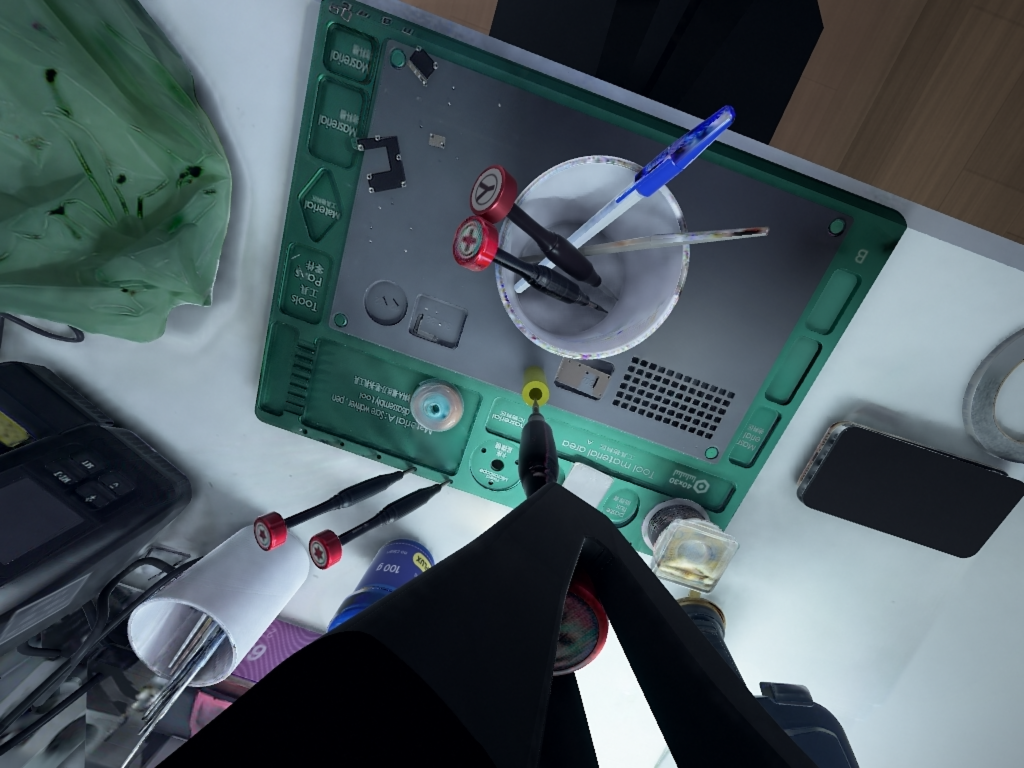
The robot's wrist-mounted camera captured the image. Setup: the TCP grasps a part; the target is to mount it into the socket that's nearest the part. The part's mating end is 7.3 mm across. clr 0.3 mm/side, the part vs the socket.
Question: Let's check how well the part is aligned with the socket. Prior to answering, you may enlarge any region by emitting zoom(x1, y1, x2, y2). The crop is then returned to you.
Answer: zoom(490, 340, 590, 440)
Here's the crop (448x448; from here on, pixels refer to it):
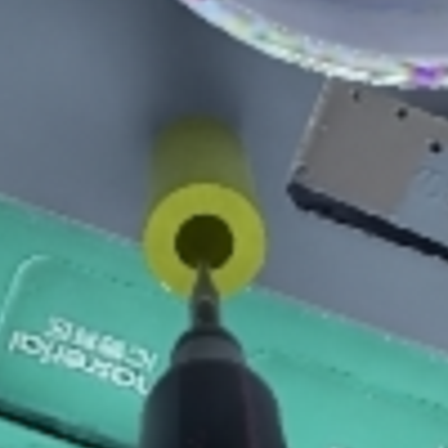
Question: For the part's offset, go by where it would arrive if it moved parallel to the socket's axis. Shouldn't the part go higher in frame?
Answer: No
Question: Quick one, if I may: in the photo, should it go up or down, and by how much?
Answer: Down, 2 mm
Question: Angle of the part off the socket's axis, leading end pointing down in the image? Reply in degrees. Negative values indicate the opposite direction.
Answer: 1
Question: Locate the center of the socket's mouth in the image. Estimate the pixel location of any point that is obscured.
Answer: (204, 243)
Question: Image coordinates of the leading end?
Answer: (203, 263)
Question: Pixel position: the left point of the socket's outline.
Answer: (174, 242)
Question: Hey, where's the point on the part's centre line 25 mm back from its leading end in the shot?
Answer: (206, 326)
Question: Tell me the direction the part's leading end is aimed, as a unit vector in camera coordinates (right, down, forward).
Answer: [0.06, -0.22, 0.97]
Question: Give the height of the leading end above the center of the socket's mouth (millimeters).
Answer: 16
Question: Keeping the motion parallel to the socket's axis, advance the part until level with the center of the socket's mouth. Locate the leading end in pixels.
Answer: (200, 230)
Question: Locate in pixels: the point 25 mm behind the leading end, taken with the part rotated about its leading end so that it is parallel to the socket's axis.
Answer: (207, 329)
